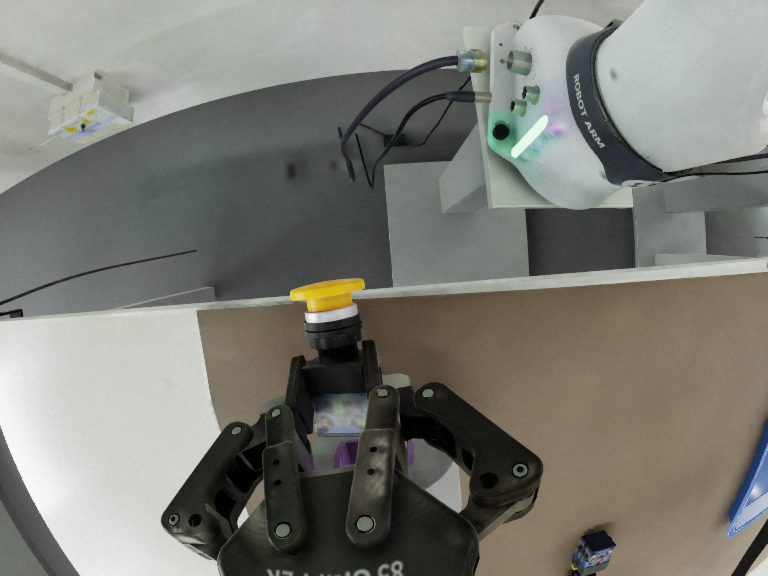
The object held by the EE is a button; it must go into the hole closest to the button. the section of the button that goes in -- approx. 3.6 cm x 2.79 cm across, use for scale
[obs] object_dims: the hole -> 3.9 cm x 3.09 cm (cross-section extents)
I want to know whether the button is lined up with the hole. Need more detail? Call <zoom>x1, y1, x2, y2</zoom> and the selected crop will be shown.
<zoom>160, 240, 490, 570</zoom>
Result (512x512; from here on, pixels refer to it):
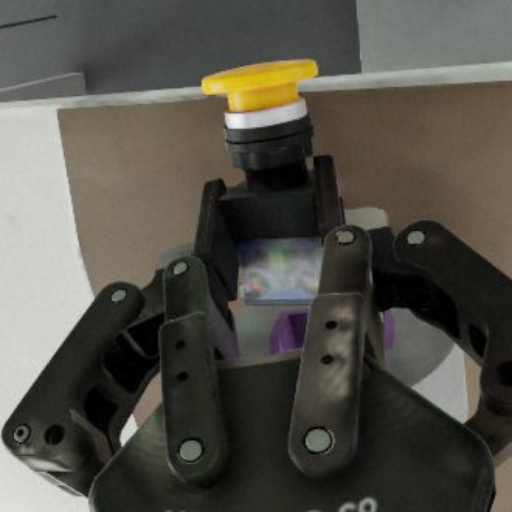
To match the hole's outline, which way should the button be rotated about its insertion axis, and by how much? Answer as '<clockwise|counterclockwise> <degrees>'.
counterclockwise 13
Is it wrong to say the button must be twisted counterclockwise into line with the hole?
No
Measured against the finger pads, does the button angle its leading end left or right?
Left
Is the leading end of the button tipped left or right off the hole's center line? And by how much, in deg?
1° left
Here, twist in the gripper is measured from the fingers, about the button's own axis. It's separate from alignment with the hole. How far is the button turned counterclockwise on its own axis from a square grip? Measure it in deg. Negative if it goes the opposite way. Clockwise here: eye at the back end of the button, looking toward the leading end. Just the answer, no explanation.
-12
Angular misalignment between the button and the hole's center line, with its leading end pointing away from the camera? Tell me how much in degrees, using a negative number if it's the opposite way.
-1
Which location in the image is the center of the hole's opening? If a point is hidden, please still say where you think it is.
(331, 329)
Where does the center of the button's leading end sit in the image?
(298, 286)
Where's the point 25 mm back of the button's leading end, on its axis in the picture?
(285, 221)
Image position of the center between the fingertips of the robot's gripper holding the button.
(275, 187)
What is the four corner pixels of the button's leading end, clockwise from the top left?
(266, 270), (354, 267), (337, 304), (238, 305)
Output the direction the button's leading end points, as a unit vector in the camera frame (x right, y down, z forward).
[0.15, 0.99, 0.08]
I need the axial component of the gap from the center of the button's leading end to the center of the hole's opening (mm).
20.8
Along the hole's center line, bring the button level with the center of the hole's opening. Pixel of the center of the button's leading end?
(309, 334)
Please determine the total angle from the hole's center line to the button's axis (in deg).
2
